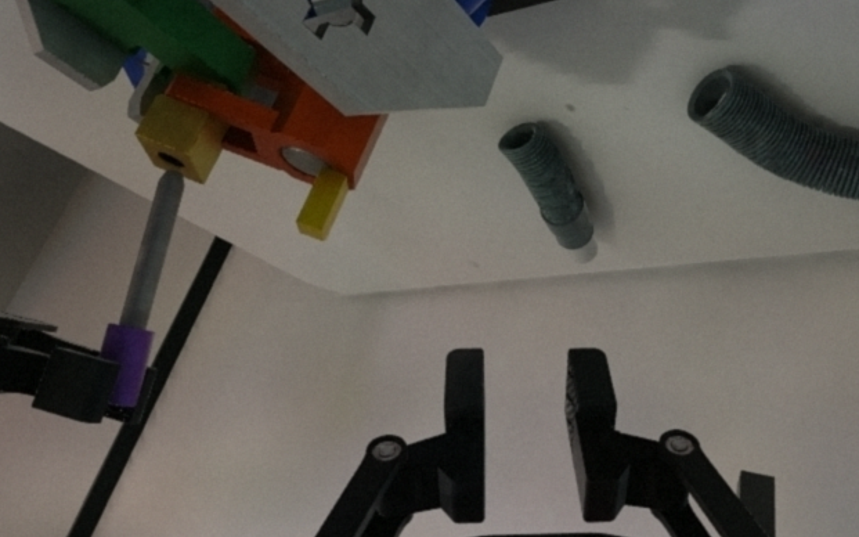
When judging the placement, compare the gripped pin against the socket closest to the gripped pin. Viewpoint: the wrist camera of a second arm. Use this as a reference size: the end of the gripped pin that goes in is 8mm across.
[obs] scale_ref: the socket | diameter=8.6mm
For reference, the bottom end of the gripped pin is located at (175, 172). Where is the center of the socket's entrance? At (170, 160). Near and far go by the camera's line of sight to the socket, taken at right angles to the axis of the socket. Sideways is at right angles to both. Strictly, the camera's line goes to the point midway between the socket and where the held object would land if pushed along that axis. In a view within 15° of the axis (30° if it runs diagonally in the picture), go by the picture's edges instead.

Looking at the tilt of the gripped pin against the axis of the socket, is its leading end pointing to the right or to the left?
Left

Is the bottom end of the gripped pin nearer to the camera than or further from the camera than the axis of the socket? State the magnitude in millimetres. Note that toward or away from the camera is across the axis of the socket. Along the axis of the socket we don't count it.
Nearer, 2.1 mm

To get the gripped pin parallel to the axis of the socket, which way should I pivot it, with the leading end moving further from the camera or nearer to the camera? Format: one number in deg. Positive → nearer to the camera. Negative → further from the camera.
-5

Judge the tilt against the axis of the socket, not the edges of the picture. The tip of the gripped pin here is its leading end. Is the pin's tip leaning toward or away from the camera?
It's leaning toward the camera.

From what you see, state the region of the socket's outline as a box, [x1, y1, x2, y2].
[156, 152, 183, 167]

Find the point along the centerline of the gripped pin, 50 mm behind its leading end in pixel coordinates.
(134, 320)

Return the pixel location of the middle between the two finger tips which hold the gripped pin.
(121, 395)

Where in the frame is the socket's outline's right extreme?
(183, 167)

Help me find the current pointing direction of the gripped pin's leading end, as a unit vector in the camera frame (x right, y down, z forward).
[0.18, -0.97, 0.18]

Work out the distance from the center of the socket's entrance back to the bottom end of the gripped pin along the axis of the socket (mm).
3.5 mm

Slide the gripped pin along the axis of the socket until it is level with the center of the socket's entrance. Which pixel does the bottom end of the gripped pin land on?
(179, 162)

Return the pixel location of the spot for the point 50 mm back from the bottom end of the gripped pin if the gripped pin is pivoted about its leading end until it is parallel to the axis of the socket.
(101, 310)

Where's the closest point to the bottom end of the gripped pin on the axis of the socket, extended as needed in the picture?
(165, 169)
